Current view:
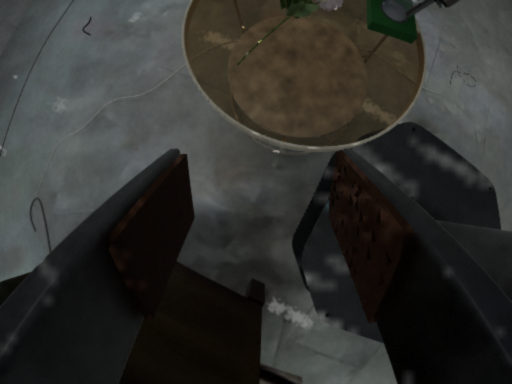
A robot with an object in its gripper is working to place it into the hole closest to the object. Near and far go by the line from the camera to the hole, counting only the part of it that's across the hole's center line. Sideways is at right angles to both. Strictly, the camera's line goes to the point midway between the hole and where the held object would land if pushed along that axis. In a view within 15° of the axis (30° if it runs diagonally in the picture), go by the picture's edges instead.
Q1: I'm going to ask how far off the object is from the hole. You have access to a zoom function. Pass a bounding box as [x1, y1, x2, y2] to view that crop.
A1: [330, 0, 430, 100]
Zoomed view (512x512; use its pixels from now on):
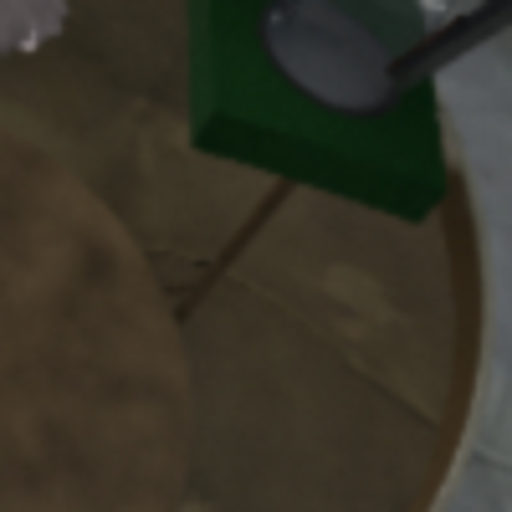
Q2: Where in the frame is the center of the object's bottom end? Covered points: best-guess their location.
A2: [327, 56]
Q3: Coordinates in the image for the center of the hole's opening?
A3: [331, 55]
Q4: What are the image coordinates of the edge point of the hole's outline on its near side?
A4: [307, 90]
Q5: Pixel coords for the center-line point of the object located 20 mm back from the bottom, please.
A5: [343, 31]
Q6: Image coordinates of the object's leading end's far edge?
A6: [348, 25]
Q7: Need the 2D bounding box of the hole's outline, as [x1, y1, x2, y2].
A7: [267, 3, 393, 110]
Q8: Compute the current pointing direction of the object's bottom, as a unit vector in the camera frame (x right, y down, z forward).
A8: [0.03, 0.03, 1.00]
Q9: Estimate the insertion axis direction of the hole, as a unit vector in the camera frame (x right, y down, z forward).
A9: [0.03, 0.01, 1.00]
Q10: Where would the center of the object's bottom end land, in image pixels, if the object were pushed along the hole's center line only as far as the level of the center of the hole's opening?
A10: [326, 57]
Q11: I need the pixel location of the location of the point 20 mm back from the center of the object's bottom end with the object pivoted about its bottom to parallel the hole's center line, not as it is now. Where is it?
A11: [343, 32]
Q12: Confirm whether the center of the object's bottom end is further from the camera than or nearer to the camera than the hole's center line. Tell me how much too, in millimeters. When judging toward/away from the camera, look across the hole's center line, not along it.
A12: Hard to tell from this view: probably between 7 mm nearer and 11 mm further. I'd look again from closer, or from another side.
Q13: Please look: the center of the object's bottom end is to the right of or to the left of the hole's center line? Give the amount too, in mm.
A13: Can't tell exactly from this view: somewhere between 6 mm left and 4 mm right. I'd look again from closer, or from another side.
